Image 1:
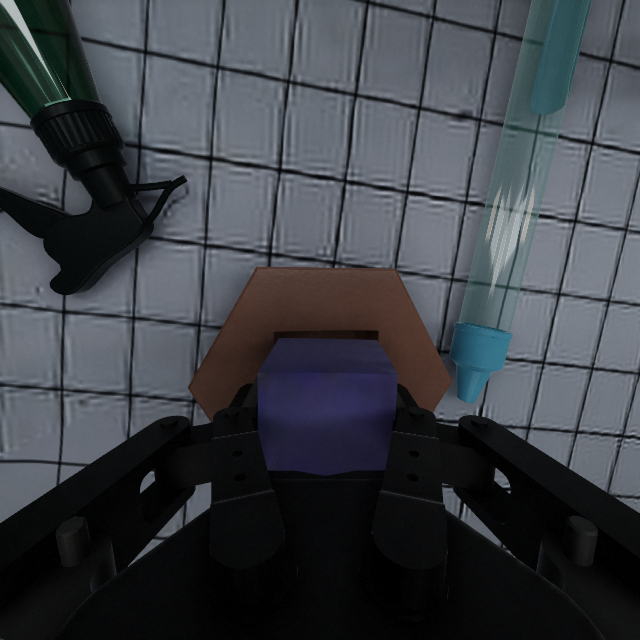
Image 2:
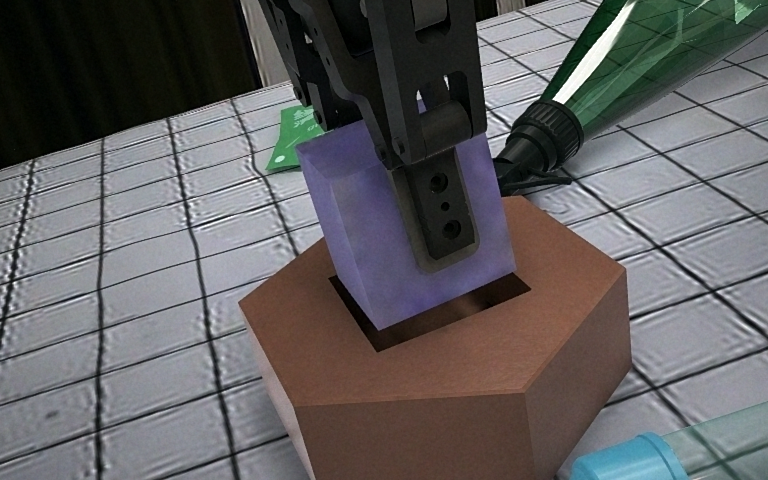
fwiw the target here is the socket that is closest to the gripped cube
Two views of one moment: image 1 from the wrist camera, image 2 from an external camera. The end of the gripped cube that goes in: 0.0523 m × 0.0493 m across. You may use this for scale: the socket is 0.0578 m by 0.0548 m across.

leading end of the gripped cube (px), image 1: (326, 387)
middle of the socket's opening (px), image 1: (326, 384)
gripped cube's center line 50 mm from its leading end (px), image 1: (330, 441)
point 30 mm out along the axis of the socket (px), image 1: (334, 408)
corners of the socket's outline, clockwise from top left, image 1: (272, 330), (379, 330), (375, 434), (273, 438)
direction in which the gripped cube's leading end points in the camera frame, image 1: [0.00, -0.19, 0.98]
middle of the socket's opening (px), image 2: (423, 284)
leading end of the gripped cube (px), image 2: (421, 274)
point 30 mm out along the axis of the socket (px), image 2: (408, 210)
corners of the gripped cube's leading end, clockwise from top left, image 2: (334, 278), (456, 226), (517, 269), (379, 331)
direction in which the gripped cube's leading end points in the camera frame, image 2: [0.26, 0.87, 0.41]
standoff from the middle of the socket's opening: 0.004 m
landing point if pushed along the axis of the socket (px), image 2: (423, 284)
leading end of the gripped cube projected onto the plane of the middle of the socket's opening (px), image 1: (325, 384)
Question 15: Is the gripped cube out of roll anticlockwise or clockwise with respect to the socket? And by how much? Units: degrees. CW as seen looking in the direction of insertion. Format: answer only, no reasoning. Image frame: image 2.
0 degrees
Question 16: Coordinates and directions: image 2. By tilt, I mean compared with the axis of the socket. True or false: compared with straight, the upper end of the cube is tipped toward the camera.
False
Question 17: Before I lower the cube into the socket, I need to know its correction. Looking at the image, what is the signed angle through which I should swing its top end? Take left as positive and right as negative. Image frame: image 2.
-4°
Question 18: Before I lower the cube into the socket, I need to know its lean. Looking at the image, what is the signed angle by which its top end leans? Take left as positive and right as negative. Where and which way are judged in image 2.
4°
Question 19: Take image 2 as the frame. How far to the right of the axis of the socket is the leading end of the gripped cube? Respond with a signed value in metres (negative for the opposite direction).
0.000
